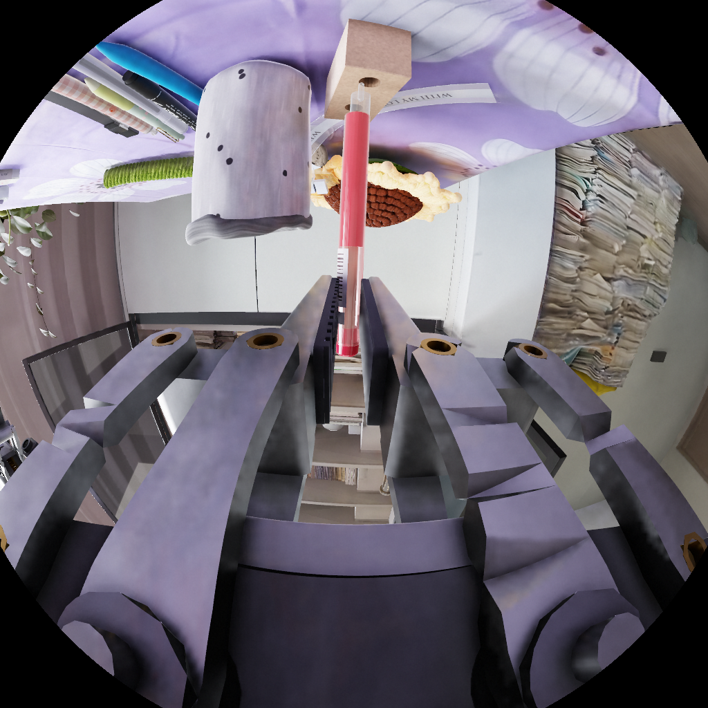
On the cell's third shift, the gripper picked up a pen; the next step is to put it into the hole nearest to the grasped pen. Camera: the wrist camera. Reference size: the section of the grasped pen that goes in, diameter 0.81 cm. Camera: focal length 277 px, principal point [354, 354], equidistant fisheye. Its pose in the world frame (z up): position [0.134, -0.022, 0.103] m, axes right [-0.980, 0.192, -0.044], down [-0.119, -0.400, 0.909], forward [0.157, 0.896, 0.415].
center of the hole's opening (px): [370, 82]
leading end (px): [361, 82]
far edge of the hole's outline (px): [369, 87]
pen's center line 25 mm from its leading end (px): [359, 128]
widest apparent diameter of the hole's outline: 23 px
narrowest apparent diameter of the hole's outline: 10 px
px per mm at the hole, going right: 2.4
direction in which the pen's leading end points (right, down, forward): [0.04, -0.94, -0.34]
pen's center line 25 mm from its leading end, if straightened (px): [359, 129]
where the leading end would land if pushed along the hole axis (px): [361, 82]

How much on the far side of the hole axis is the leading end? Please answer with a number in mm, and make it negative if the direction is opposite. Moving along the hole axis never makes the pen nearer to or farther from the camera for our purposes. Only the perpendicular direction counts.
0.6

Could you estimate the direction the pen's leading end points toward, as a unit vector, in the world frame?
[0.02, 0.07, -1.00]

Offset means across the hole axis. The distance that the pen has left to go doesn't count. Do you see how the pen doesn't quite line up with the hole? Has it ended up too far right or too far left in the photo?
It's ended up too far left.

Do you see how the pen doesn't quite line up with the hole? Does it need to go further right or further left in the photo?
It needs to go further right.

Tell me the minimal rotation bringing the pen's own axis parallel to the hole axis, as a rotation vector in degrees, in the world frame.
[-4, 1, 0]

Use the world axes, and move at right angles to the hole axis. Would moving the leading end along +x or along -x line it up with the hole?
-x

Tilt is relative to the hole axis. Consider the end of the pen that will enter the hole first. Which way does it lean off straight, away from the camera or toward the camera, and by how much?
Away from the camera, 4°

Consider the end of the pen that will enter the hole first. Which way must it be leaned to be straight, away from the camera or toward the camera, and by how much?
Toward the camera, 4°
